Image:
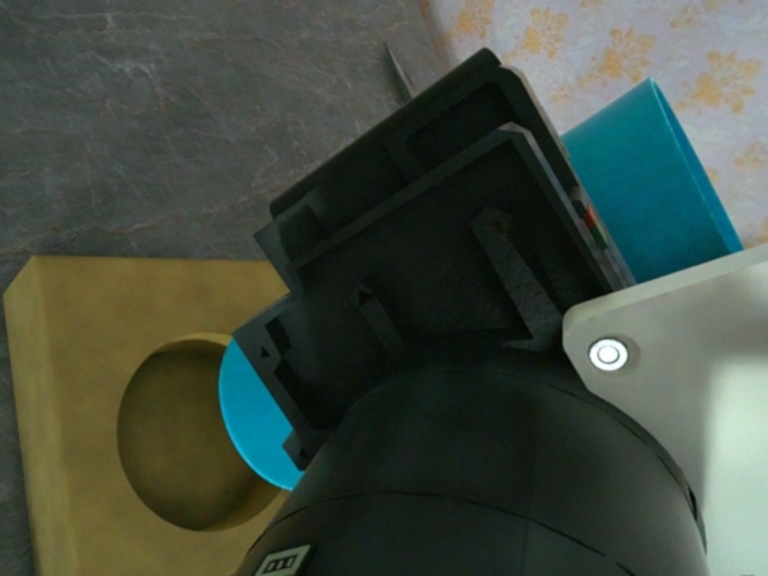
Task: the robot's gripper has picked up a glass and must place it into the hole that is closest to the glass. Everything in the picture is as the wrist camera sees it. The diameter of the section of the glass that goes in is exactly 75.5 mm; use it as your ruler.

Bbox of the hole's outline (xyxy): [117, 332, 297, 531]
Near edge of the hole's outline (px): (120, 460)
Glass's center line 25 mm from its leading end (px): (337, 380)
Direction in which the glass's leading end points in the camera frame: [-0.74, 0.37, 0.56]
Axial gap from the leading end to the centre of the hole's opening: 18 mm
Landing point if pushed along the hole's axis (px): (272, 405)
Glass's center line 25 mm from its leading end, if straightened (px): (334, 383)
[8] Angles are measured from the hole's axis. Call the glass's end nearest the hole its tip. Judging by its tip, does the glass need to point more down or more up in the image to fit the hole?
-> up
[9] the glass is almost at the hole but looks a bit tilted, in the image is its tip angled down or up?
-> its tip is angled down.
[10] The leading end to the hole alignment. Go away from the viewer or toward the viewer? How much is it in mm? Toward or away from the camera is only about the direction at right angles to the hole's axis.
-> 28 mm toward
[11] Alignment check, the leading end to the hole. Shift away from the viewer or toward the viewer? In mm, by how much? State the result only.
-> 28 mm toward
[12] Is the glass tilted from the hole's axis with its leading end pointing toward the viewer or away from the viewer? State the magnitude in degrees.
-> 5° toward
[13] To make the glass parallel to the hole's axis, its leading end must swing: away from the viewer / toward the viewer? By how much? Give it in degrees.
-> 5° away
